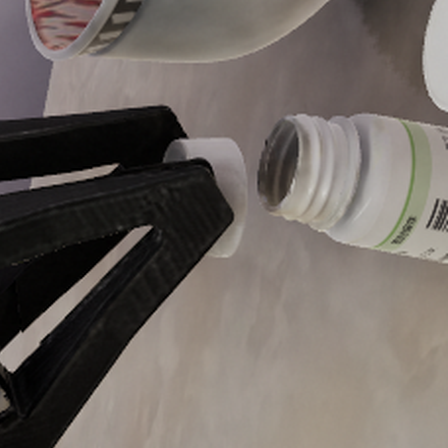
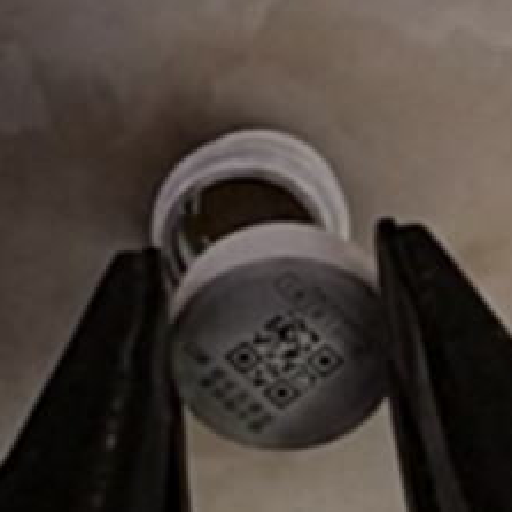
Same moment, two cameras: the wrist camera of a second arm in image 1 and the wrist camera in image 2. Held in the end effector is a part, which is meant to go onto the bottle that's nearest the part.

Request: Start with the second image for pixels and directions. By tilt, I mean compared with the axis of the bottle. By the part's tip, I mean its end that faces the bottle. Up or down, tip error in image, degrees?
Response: Up 9°
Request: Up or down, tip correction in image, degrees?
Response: Down 9°
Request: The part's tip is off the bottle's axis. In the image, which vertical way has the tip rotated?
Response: Up
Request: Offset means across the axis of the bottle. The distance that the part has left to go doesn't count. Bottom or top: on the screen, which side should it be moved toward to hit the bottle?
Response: top
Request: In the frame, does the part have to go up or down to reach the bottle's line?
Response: It has to go up in the frame.
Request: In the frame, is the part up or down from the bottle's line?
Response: It's down from the line in the frame.
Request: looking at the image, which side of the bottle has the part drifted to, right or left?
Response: right
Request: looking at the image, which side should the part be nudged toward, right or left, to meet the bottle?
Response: left
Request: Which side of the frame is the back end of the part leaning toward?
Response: Right
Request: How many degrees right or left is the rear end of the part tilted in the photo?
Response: 2° right.
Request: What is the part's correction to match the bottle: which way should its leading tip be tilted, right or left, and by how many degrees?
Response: Right, 2 degrees
